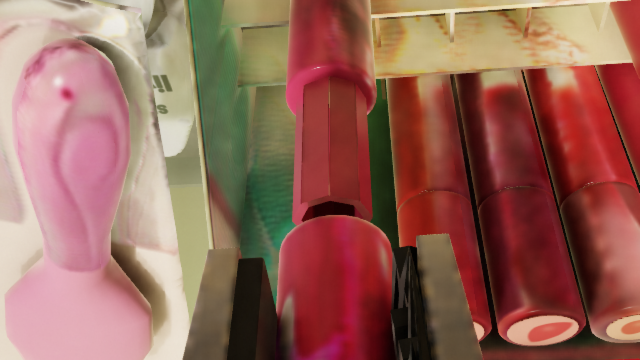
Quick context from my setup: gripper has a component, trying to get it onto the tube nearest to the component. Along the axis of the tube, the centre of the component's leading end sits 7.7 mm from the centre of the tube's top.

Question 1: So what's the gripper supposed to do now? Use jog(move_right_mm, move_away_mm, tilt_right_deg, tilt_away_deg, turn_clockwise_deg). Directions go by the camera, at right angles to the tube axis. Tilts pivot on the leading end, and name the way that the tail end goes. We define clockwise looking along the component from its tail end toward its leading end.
jog(-0.5, 2.1, -1, 12, 0)
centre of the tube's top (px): (332,219)
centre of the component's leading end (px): (335,253)
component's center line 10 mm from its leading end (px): (337,305)
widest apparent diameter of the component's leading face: 112 px
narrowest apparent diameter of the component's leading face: 76 px
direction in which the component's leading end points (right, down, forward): [0.00, -0.65, 0.76]
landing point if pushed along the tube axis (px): (335,211)
